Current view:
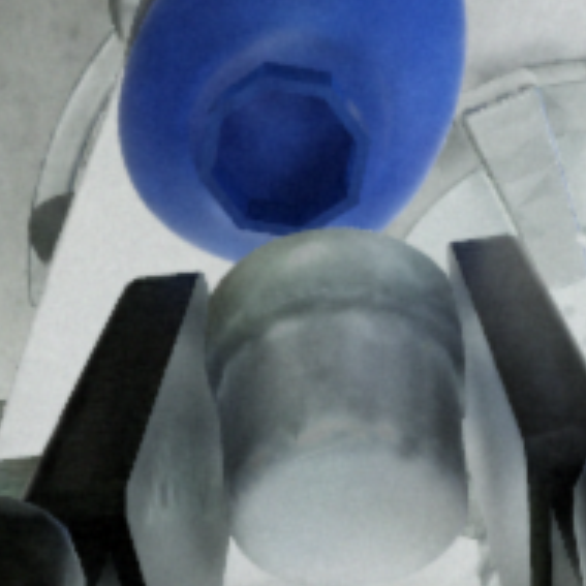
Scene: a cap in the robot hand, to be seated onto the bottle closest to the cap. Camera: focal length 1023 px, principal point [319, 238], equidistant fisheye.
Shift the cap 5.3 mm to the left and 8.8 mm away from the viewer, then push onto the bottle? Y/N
No. That move goes the wrong way. Tilt the cap's back end 2.3° to the left and 10.3° toward the viewer, pivoting on its leading end. Move the cap 5.3 mm to the left and 8.8 mm toward the viewer. Then slide it straight on.
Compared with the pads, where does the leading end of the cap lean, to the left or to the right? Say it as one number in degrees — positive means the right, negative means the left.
-0.6
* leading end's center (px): [333, 331]
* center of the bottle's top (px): [283, 160]
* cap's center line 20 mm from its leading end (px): [346, 490]
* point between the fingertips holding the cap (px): [336, 352]
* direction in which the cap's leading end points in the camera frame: [-0.04, -0.56, 0.82]
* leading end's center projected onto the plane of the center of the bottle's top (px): [329, 233]
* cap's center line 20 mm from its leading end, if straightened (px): [337, 456]
